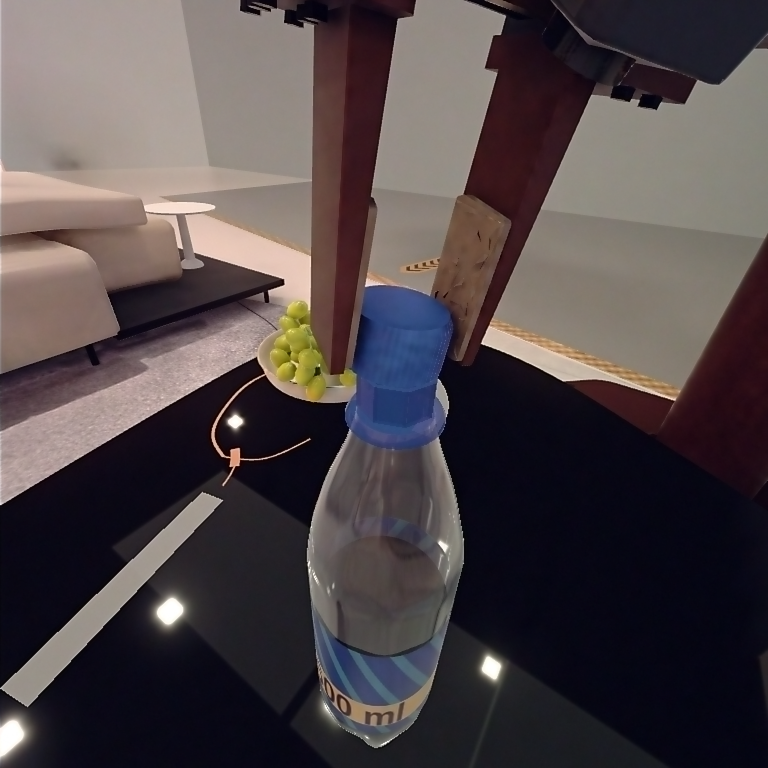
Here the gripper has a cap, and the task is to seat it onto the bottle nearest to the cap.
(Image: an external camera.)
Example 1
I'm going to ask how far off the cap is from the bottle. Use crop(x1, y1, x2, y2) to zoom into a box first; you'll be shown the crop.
crop(300, 250, 490, 440)
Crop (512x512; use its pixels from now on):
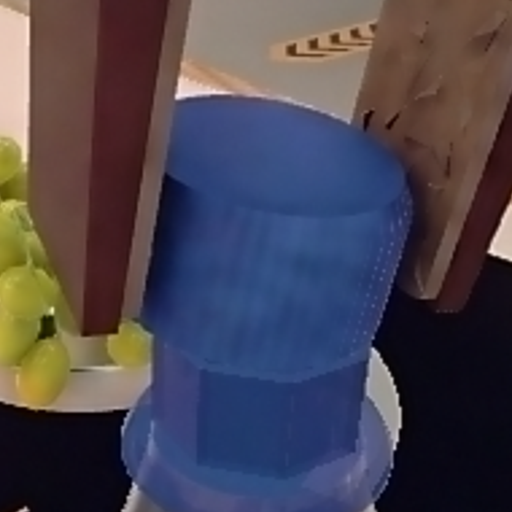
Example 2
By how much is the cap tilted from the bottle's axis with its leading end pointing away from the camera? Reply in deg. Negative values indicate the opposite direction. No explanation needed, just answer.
3
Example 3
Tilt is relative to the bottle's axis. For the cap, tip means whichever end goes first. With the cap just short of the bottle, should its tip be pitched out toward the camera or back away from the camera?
Out toward the camera
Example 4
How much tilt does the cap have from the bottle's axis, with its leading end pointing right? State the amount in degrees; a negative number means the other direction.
-7
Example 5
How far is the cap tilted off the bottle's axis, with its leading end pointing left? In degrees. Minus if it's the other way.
7
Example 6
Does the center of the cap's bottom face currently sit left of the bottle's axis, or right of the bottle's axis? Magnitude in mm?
3 mm left
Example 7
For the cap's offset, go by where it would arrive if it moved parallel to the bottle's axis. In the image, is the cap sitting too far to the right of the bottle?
No
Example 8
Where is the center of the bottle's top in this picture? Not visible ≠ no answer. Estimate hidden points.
[266, 320]
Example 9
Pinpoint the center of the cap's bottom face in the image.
[243, 285]
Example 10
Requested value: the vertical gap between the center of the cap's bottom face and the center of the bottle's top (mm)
4
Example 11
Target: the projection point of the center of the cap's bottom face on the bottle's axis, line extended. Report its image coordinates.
[268, 291]
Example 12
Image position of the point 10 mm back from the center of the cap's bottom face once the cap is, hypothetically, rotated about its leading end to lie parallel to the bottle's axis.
[249, 200]
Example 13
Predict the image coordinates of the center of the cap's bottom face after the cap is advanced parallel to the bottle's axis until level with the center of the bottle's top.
[241, 314]
